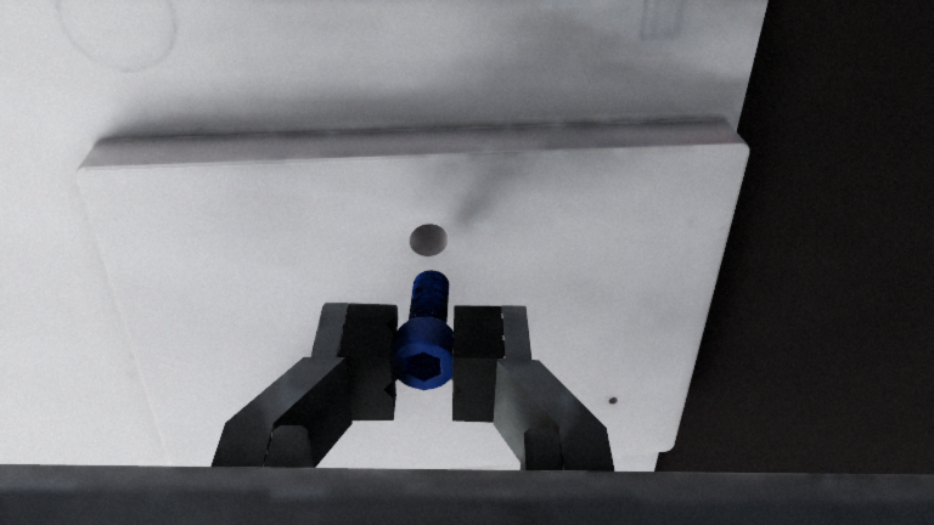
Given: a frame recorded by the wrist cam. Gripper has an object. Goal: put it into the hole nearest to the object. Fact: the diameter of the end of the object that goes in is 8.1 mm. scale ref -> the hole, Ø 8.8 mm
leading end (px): (431, 283)
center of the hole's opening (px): (429, 240)
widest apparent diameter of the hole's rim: 38 px
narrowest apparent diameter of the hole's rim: 31 px
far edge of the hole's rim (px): (430, 256)
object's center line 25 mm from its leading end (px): (424, 355)
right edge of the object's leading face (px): (449, 282)
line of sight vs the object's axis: 35 degrees
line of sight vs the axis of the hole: 33 degrees
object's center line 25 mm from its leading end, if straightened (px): (440, 357)
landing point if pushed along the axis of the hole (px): (427, 254)
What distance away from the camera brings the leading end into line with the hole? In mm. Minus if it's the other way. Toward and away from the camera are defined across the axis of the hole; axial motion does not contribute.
-3.8
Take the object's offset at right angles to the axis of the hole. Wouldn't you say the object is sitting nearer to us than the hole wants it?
No
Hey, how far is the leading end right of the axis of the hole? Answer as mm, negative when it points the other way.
-0.7
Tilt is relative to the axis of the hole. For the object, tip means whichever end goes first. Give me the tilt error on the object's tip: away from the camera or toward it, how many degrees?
Away from the camera, 2°
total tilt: 7 degrees
